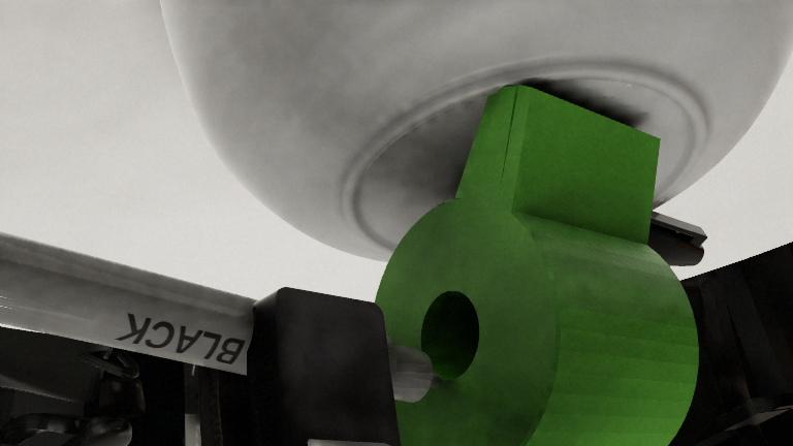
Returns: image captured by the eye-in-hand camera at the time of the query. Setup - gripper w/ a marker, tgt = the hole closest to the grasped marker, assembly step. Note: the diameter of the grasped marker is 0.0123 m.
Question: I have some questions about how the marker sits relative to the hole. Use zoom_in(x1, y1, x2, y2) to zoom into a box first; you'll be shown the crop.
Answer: zoom_in(340, 216, 570, 446)
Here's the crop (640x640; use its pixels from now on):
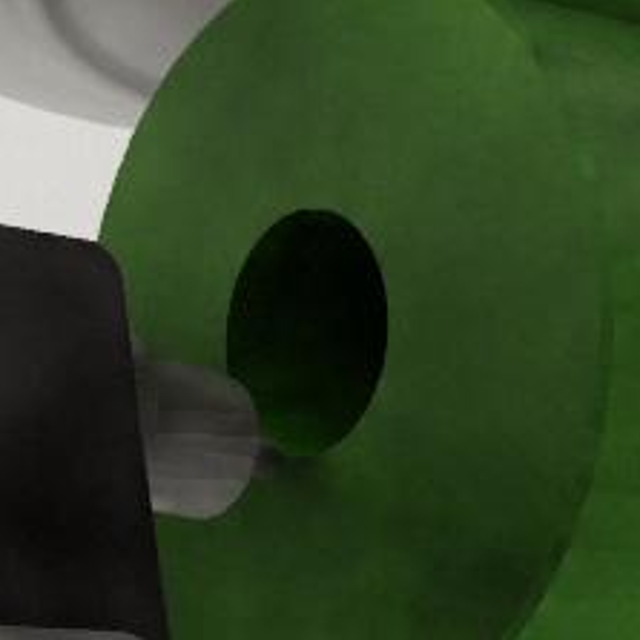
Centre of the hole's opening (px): (303, 331)
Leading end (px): (276, 462)
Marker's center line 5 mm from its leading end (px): (225, 449)
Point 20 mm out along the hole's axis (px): (65, 303)
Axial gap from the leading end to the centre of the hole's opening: 0.8 mm
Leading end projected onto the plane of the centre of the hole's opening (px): (286, 462)

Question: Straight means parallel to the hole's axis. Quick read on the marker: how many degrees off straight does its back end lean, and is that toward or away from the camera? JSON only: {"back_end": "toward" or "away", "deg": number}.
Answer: {"back_end": "toward", "deg": 5}

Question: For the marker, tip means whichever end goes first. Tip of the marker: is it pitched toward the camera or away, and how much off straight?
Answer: Away, 5°
